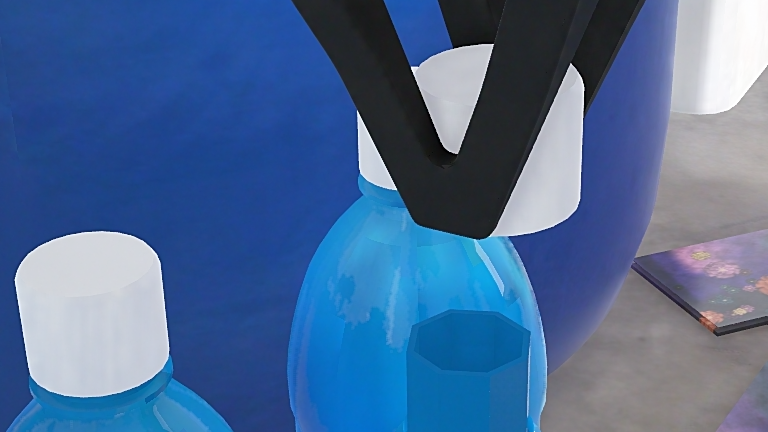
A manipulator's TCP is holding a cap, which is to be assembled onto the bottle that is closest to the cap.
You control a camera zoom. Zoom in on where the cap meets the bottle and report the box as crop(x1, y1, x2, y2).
crop(358, 22, 768, 432)
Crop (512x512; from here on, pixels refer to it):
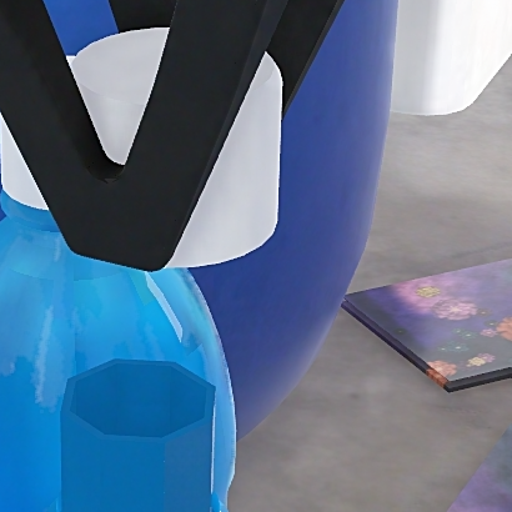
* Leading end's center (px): (171, 216)
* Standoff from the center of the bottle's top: 34.1 mm
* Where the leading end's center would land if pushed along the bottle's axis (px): (168, 413)
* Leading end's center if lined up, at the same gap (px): (140, 204)

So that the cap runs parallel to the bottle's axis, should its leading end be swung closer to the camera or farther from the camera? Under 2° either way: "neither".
neither

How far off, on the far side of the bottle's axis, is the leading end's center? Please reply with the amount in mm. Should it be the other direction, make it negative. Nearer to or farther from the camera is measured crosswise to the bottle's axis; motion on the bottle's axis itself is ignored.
-3.8

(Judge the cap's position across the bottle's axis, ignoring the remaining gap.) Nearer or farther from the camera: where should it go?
farther

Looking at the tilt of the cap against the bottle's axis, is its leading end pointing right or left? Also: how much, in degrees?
0°
